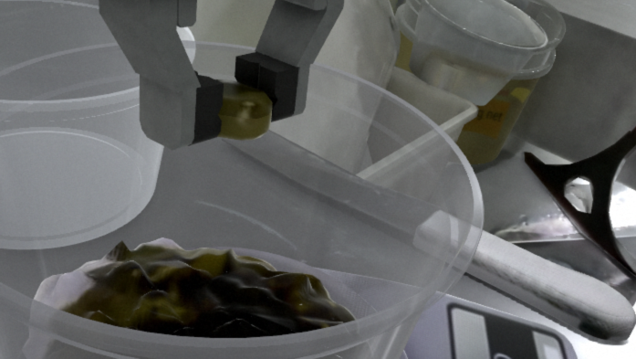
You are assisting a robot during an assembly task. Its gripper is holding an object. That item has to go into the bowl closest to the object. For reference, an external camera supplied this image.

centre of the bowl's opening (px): (220, 148)
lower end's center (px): (227, 125)
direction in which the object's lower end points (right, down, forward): [-0.12, 0.91, 0.40]
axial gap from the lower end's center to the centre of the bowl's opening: 3 mm
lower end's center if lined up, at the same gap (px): (221, 138)
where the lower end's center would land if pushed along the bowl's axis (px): (226, 134)

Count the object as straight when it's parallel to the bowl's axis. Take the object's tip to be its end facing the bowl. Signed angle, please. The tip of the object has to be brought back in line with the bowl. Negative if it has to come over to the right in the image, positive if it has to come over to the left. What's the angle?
2.3°

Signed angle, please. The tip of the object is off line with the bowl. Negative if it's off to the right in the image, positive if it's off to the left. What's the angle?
-2.3°

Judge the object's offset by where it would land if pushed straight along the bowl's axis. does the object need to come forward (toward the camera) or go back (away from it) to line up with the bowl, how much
forward, 8 mm

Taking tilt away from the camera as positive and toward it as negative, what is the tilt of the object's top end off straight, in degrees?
+7.4°

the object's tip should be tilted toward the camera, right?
no
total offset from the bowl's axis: 8 mm
